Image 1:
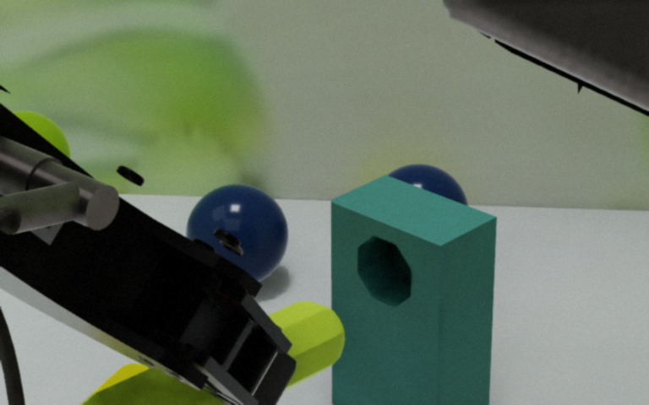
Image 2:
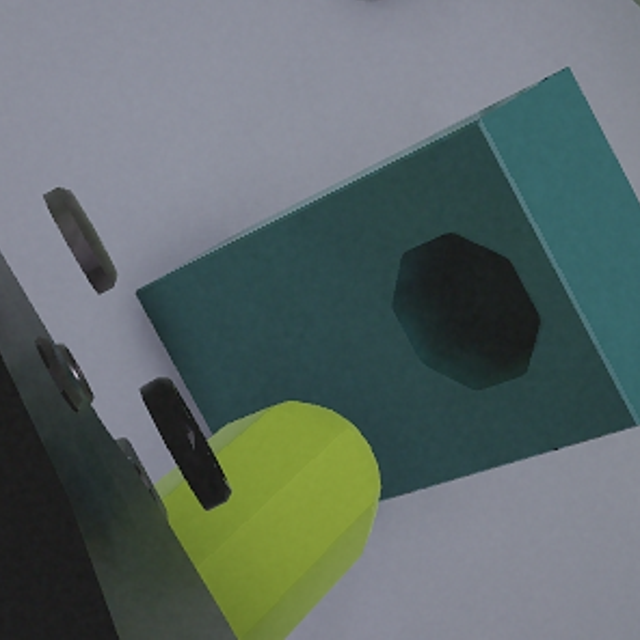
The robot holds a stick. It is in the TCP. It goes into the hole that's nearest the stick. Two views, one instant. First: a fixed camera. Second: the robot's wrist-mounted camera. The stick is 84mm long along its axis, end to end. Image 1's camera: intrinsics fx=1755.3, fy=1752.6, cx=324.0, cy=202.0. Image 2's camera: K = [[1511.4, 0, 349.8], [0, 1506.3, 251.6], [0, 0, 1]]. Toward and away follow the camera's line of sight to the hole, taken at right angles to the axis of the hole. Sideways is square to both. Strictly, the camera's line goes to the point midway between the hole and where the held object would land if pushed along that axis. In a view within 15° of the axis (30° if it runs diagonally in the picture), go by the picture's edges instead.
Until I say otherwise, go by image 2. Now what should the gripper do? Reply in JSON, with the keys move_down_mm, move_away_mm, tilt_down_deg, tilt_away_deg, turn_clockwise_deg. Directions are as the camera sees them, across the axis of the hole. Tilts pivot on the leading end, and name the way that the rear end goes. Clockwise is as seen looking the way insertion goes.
{"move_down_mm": -3.3, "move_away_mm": -5.7, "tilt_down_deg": -3, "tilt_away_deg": 3, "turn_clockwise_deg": 0}
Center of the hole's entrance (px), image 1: (384, 271)
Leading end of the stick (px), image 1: (325, 329)
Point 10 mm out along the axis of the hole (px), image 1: (359, 284)
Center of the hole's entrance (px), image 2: (463, 313)
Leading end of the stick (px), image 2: (324, 460)
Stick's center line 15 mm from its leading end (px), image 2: (251, 529)
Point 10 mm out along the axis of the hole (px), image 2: (421, 346)
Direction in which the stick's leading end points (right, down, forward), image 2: [0.49, -0.36, 0.79]
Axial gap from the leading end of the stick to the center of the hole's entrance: 28.1 mm
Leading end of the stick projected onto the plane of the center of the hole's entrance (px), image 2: (452, 356)
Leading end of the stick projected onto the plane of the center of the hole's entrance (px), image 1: (396, 292)
